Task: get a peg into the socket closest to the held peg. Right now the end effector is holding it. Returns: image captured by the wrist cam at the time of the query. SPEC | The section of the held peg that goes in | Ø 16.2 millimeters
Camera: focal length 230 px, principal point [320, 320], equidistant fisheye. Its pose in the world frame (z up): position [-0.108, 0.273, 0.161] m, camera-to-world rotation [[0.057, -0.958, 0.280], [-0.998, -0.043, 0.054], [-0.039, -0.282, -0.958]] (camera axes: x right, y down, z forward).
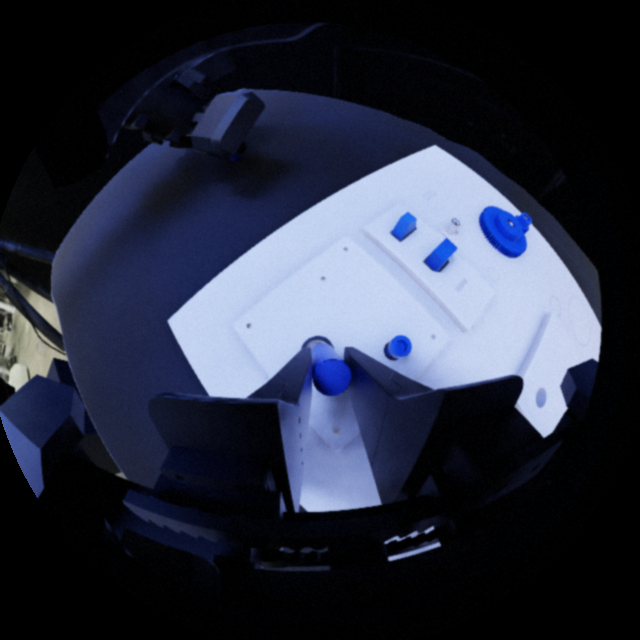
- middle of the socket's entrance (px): [317, 352]
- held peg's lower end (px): [323, 356]
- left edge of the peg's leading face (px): [309, 356]
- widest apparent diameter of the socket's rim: 27 px
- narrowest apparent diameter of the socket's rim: 26 px
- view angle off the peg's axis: 11.2°

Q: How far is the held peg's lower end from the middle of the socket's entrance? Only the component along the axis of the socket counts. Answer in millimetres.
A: Can't tell exactly when looking along the axis: roughly 0 to 12 mm. A look from the side would help.
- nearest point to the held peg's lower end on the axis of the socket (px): [317, 352]
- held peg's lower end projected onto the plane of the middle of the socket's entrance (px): [323, 356]

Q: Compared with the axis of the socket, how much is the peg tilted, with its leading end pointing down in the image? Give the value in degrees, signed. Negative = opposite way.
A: -17.8

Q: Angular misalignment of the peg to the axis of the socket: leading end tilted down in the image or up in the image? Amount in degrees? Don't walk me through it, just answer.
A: up, 17.8°

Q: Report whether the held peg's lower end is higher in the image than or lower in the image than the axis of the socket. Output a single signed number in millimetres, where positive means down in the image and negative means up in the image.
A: 3

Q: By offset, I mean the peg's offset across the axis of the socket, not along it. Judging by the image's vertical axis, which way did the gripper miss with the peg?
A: Down

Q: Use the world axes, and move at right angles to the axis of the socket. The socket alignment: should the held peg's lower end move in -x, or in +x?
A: +x

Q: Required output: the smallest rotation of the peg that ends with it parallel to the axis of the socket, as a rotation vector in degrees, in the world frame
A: [-7, 17, 0]

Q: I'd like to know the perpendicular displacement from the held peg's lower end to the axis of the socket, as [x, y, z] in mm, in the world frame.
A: [2.4, 3.8, 0.0]
